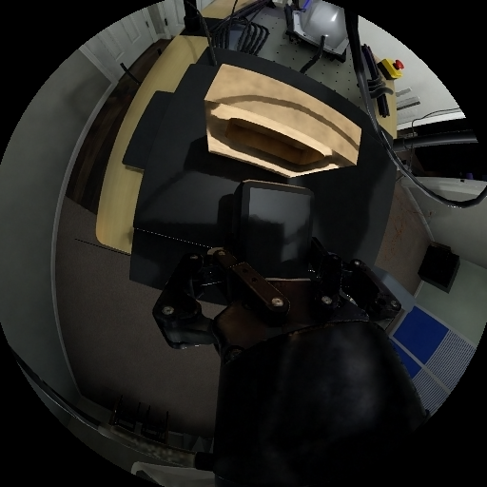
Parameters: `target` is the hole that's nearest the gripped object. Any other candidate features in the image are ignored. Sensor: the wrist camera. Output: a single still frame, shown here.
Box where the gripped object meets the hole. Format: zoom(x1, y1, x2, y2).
zoom(130, 10, 400, 280)
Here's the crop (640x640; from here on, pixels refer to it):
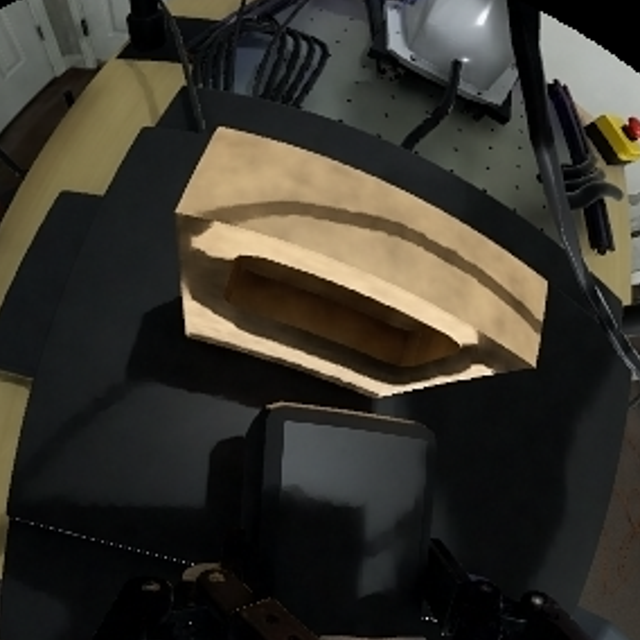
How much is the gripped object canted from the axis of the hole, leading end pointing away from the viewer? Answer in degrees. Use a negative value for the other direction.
3
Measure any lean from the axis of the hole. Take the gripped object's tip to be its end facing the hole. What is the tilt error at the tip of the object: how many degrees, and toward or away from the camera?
3° away from the camera
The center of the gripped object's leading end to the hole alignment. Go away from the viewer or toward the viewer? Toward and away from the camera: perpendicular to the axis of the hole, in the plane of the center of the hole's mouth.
toward
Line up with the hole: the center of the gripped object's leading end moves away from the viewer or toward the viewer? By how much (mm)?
toward, 39.9 mm
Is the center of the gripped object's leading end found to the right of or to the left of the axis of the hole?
right
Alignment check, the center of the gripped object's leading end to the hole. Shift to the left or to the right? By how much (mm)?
left, 11.2 mm
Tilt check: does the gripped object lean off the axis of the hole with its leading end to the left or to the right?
left
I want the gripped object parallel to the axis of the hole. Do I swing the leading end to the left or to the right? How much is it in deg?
right, 13°
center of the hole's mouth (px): (336, 317)
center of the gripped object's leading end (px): (340, 417)
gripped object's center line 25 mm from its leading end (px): (336, 478)
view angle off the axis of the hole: 68°
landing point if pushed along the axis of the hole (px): (357, 360)
